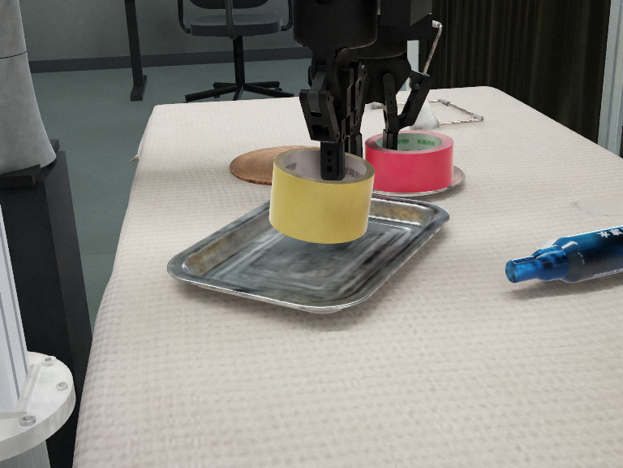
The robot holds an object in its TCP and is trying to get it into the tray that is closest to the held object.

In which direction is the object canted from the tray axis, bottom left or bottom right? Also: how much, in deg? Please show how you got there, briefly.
Bottom at (318, 222)
50 mm back along its center line: (323, 171)
If it were straight, that would be at (316, 170)
The difference has a component of 7.2 px right
At about 1.11 px/mm, that's 7.2 / 1.11 = 6.5 mm
Its upper end leans asin(6.5 / 50) = 7° that way, so its bottom points left
=> 7 degrees left
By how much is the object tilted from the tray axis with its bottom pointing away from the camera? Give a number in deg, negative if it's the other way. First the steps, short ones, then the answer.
If it were straight, the object would be seen about 69° from end-on
It's seen about 66° from end-on
Its upper end leans 69 - 66 = 3° towards the camera, so its bottom points away from the camera
=> 3
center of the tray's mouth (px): (317, 236)
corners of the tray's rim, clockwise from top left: (167, 268), (302, 187), (444, 208), (338, 305)
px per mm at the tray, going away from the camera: 0.4
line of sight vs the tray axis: 68 degrees
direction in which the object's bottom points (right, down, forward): [-0.10, 0.90, 0.42]
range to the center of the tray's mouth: 74.9 cm
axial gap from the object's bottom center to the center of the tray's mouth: 13.0 mm
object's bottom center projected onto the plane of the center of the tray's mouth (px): (318, 235)
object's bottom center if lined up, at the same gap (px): (316, 223)
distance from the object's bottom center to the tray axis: 3.2 mm
